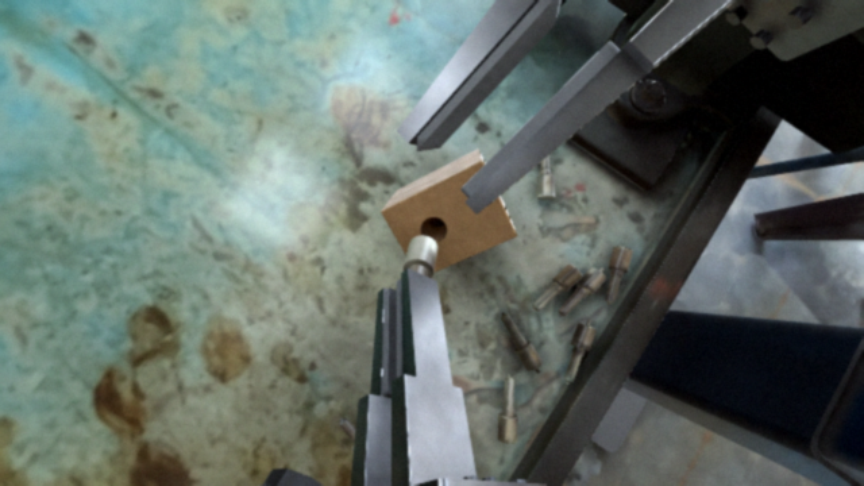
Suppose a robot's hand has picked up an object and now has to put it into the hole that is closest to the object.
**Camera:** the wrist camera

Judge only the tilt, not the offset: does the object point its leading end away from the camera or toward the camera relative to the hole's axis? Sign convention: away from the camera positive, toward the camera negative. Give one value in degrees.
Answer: -18.4

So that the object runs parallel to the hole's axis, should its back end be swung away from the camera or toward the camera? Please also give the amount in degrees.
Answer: 18.4 degrees toward

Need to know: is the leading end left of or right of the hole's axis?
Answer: left

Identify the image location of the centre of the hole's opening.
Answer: (433,230)

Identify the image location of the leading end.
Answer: (423,246)

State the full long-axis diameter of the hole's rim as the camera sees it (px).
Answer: 27

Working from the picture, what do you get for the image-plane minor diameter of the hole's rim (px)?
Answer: 25

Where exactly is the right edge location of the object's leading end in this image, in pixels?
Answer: (437,249)

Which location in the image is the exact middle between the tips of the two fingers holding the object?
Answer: (407,289)

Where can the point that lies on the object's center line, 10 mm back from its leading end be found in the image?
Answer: (420,260)

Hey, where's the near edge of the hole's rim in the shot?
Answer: (437,217)

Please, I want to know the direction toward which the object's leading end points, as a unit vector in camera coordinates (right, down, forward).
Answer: [0.12, -0.63, 0.76]

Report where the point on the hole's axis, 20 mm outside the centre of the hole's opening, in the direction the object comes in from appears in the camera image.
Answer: (430,243)

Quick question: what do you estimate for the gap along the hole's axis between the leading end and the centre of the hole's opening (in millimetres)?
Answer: 25.2

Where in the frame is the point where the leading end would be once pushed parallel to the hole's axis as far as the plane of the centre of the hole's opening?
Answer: (428,229)

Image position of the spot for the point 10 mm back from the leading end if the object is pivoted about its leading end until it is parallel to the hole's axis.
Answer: (421,254)
